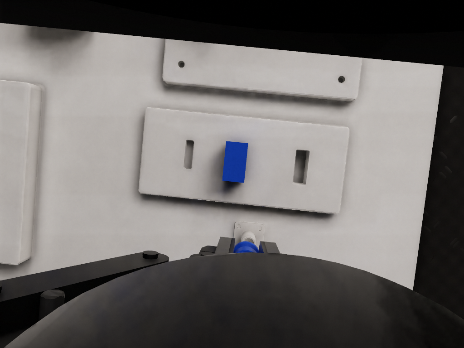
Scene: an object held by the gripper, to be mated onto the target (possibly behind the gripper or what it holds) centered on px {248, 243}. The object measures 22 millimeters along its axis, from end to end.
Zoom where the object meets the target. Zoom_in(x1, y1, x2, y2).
zoom_in(210, 210, 310, 310)
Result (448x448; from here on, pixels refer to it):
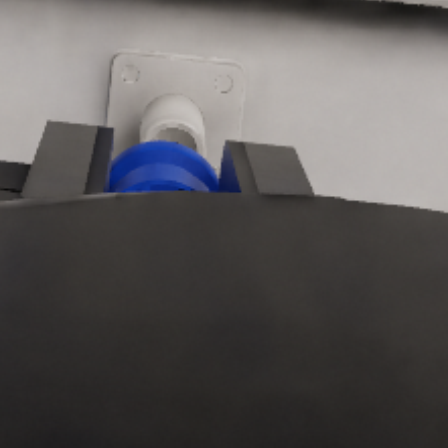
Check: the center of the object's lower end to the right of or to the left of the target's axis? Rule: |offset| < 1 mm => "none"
left
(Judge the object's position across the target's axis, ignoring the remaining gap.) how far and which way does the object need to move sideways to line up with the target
1.6 mm right
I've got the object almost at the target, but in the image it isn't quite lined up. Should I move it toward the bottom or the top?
bottom
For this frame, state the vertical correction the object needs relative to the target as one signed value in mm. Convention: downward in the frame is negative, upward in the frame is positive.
-2.8 mm
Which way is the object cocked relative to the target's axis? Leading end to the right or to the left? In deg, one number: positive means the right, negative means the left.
0
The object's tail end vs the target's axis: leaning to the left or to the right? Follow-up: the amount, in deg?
0°
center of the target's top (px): (172, 152)
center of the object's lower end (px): (159, 203)
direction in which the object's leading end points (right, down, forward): [0.03, -0.06, 1.00]
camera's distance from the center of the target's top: 21.5 cm
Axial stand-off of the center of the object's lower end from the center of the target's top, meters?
Unclear when looking along the axis: about 0.0300 to 0.0520 m. A look from the side would help.
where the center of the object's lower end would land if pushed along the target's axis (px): (160, 130)
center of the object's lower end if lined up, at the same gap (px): (174, 229)
